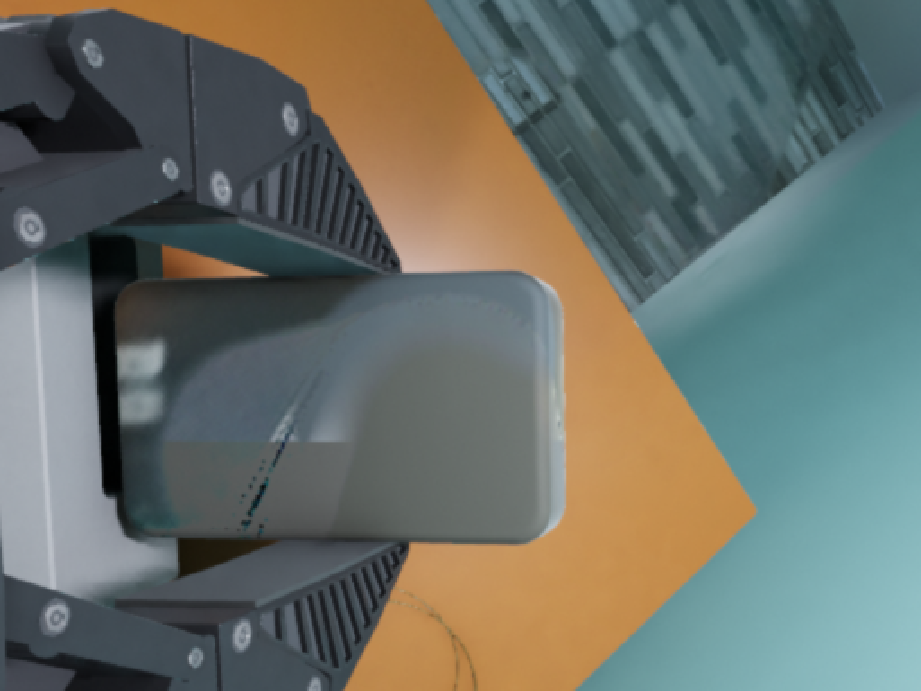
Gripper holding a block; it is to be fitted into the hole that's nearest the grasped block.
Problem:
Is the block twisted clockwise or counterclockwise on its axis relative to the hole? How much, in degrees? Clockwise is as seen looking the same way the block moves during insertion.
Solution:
0°
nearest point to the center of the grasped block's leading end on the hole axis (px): [143, 363]
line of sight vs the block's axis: 50°
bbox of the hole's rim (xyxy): [87, 218, 149, 500]
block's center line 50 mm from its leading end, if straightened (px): [354, 407]
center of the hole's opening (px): [120, 363]
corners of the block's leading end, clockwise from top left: [108, 292], [163, 301], [173, 514], [120, 525]
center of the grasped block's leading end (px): [142, 409]
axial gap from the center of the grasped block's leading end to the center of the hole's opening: 5.4 mm

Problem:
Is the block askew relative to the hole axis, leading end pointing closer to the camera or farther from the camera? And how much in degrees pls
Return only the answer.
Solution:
farther, 16°

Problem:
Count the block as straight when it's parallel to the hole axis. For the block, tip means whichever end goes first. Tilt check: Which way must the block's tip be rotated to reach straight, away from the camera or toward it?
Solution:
The tip must be rotated 16° toward the camera.

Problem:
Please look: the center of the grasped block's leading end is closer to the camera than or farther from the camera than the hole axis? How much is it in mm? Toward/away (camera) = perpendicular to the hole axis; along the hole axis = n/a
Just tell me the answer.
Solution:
closer, 2.0 mm

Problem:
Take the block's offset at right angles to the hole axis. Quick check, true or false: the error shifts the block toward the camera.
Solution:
True
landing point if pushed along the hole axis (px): [119, 409]
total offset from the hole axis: 11.6 mm
